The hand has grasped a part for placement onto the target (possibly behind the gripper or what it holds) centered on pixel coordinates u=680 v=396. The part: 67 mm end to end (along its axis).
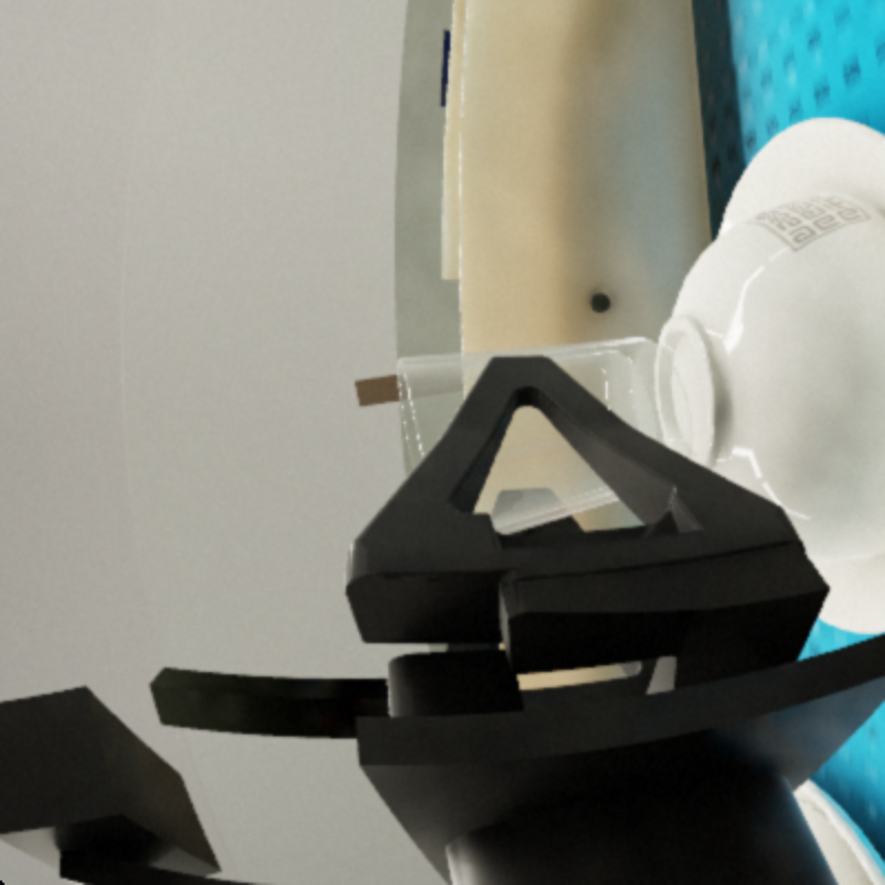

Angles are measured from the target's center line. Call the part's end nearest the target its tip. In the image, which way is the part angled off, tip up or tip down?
Tip up
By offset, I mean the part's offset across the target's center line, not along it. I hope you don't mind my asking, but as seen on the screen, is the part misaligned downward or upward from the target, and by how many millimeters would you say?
Downward, 2.7 mm
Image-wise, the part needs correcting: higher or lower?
Higher
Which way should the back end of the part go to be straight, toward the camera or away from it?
Away from the camera, by 6.5°.
